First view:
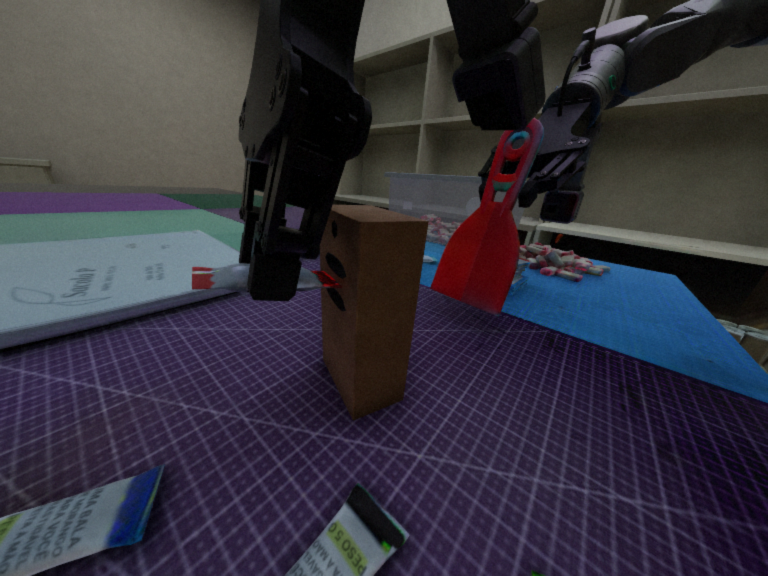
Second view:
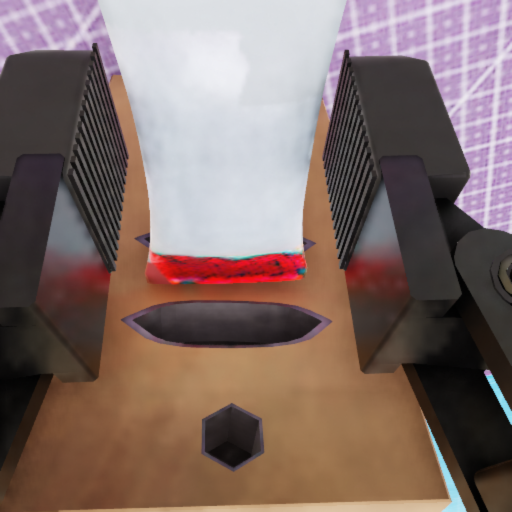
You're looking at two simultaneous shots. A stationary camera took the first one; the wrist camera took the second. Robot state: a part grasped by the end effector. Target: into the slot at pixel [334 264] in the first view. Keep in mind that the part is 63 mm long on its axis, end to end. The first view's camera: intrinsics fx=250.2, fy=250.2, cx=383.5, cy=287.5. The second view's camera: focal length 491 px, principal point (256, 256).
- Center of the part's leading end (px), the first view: (332, 278)
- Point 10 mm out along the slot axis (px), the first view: (316, 266)
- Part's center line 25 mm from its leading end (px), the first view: (286, 278)
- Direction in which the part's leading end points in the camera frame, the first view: [0.81, -0.01, 0.59]
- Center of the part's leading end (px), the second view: (226, 281)
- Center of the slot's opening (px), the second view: (229, 323)
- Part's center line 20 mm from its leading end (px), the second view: (225, 205)
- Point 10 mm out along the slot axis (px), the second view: (233, 283)
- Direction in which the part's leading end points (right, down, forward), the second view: [-0.04, 0.58, 0.81]
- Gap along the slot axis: 1.3 mm
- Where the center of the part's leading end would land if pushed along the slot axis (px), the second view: (226, 286)
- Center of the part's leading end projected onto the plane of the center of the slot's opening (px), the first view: (334, 278)
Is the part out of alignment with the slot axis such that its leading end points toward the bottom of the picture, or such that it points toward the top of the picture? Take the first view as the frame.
Down
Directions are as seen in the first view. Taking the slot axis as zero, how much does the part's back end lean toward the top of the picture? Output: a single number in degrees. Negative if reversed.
7
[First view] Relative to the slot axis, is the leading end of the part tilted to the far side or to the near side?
Far side
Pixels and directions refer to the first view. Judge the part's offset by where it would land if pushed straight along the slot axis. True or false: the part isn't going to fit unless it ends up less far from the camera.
True
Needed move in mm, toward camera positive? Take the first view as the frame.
2.6 mm
